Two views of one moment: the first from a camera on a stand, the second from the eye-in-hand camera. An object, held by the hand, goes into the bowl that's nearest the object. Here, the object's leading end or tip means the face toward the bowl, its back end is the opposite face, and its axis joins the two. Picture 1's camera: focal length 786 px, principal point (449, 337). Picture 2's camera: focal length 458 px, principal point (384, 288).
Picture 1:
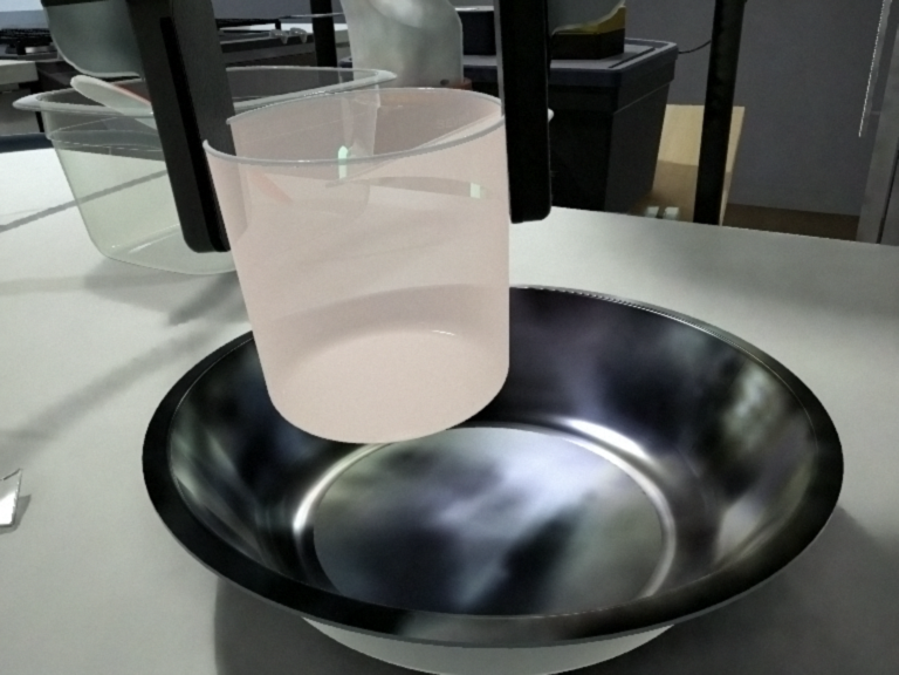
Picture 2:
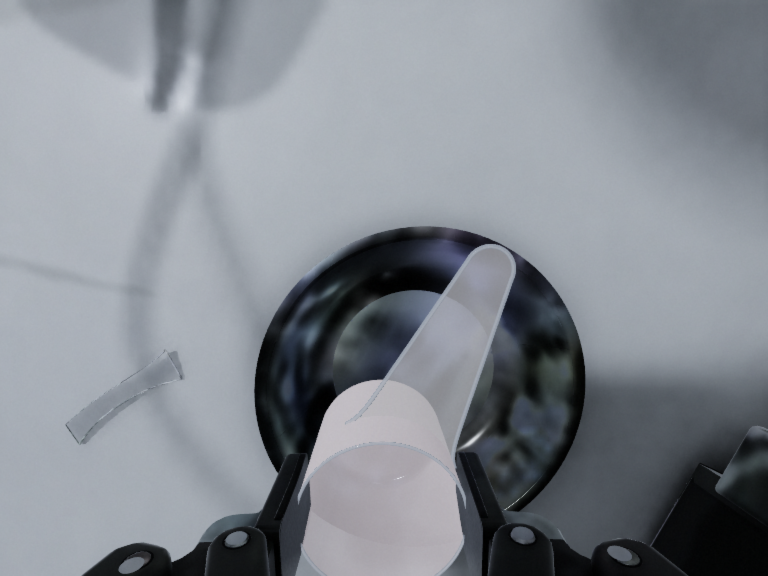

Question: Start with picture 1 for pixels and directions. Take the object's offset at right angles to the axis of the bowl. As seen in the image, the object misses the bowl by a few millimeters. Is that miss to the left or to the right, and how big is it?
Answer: To the left, 18.3 mm
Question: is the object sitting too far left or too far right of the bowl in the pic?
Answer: too far left
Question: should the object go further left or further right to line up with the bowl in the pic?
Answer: further right
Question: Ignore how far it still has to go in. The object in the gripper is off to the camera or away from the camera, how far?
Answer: To the camera, 10.1 mm.
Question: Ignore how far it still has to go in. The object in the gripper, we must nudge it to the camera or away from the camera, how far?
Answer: Away from the camera, 10.1 mm.
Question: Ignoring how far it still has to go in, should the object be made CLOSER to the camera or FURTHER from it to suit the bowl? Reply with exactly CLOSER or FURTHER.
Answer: FURTHER
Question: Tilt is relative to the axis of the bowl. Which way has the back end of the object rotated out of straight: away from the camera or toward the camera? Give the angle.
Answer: Toward the camera, 4°
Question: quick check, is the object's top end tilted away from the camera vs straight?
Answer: no
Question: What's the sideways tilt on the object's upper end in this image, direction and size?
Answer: Left, 3°
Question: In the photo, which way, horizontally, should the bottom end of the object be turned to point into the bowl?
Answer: Left
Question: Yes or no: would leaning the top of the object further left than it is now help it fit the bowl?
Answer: no
